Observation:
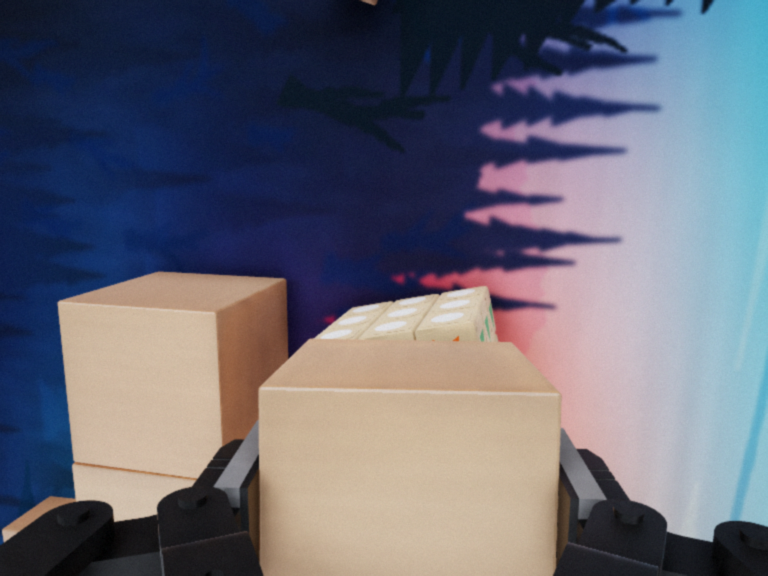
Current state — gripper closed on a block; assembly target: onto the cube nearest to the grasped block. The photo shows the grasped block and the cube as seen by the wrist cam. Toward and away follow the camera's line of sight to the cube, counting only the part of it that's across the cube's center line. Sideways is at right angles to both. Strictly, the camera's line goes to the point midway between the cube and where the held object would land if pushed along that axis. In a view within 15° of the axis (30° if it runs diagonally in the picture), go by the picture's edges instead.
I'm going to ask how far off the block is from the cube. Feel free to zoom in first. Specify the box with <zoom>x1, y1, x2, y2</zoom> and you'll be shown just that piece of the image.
<zoom>230, 196, 610, 576</zoom>
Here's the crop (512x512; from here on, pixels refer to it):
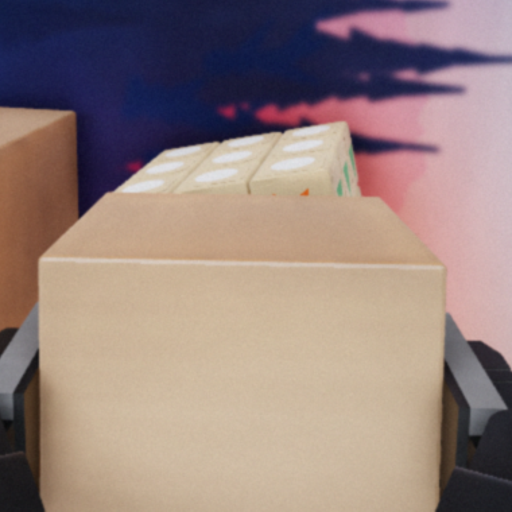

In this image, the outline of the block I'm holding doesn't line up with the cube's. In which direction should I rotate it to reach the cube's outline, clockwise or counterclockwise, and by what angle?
Counterclockwise, 12°.

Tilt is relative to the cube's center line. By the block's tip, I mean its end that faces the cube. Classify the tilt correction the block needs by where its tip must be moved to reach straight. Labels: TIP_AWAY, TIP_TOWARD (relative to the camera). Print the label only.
TIP_TOWARD

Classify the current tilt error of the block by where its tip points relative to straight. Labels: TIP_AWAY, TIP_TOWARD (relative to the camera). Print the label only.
TIP_AWAY

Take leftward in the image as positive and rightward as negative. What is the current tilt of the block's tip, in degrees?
7°

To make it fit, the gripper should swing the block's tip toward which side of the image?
Right

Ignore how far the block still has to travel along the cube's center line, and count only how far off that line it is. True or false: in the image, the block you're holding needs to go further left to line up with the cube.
True

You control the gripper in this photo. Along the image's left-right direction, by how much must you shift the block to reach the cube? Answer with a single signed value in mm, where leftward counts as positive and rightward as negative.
+4 mm
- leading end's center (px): [240, 328]
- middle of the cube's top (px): [231, 302]
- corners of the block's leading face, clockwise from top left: [105, 191], [381, 196], [374, 464], [105, 456]
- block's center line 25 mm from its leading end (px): [239, 371]
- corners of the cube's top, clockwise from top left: [93, 205], [328, 168], [375, 403], [146, 421]
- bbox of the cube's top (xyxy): [93, 168, 375, 421]
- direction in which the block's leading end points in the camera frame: [0.05, -0.08, 1.00]
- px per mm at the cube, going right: 4.3
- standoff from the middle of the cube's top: 11 mm
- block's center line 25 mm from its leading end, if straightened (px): [215, 385]
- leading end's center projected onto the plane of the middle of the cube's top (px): [249, 308]
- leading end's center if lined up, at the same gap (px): [221, 322]
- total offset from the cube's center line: 4 mm
